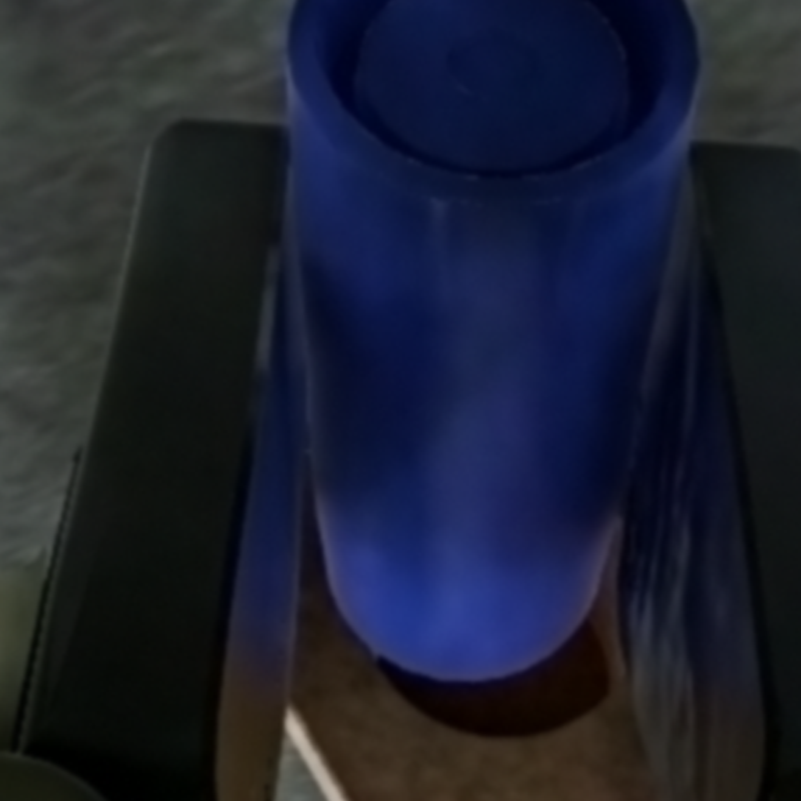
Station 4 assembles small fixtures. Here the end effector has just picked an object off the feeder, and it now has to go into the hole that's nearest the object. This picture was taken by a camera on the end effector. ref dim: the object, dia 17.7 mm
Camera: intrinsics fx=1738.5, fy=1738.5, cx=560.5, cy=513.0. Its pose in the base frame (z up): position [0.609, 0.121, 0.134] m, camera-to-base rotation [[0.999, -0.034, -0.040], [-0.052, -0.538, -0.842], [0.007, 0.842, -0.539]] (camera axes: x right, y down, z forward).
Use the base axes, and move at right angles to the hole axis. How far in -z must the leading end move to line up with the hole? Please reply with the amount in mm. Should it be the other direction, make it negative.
0
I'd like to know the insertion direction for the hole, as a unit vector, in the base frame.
[-0.12, -0.96, -0.25]
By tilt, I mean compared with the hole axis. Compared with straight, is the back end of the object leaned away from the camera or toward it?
Away from the camera
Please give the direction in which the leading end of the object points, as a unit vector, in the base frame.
[-0.13, -0.99, -0.08]
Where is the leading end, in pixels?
(464, 558)
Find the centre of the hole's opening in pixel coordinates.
(504, 595)
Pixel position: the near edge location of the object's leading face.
(450, 685)
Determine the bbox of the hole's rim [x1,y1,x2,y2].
[359, 459, 647, 737]
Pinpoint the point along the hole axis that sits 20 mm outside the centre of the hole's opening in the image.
(517, 501)
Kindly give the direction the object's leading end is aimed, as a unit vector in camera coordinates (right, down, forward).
[-0.08, 0.47, 0.88]
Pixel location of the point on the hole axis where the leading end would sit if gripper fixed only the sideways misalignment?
(509, 560)
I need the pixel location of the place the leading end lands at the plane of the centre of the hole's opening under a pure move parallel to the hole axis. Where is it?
(462, 593)
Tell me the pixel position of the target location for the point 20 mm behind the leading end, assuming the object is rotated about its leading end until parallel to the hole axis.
(469, 449)
